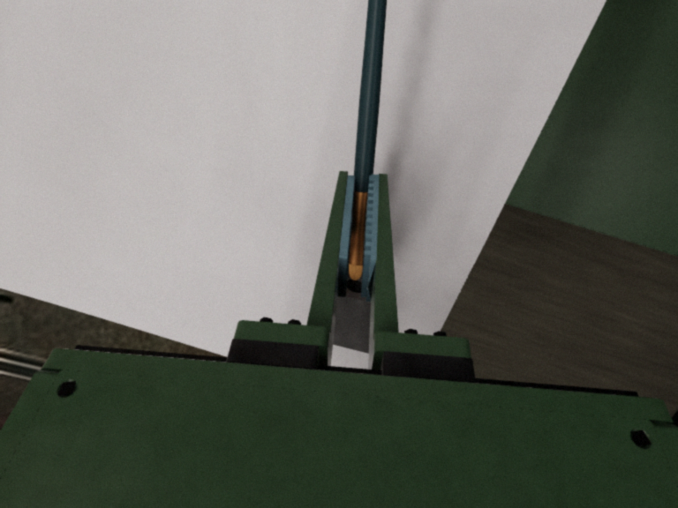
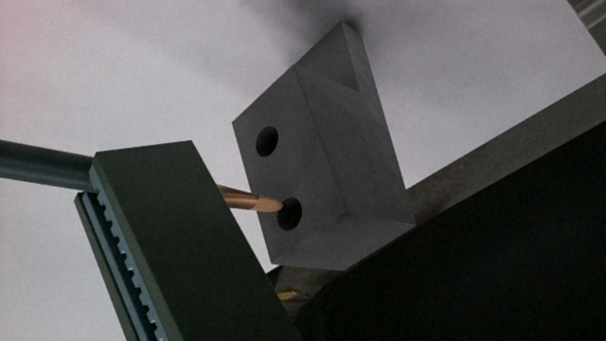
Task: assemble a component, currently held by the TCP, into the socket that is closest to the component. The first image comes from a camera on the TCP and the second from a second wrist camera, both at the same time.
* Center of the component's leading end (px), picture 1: [354, 280]
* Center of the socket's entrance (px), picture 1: [355, 286]
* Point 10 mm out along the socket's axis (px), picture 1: [361, 269]
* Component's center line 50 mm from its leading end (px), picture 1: [363, 174]
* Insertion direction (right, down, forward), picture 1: [-0.26, 0.79, 0.56]
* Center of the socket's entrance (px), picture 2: [289, 214]
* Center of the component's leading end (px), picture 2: [281, 207]
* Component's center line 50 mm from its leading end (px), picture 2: [89, 173]
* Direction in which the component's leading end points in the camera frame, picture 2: [0.85, 0.18, 0.50]
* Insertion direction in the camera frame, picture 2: [0.69, 0.18, 0.70]
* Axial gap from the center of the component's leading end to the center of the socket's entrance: 1.2 mm
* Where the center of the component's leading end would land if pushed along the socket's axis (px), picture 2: [285, 207]
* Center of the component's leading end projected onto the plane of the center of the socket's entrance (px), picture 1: [354, 282]
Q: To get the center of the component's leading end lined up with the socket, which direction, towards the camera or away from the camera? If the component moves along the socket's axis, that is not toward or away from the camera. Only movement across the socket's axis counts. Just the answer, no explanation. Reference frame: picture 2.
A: Towards
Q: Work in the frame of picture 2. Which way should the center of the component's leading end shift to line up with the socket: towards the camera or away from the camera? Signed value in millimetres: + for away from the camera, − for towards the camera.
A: -2.0
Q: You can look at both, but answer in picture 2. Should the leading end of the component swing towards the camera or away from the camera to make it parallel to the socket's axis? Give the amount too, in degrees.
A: Away, 15.0°
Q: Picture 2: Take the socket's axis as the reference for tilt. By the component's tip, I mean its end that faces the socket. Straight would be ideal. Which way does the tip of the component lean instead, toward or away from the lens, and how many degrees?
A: Toward the lens, 15.0°
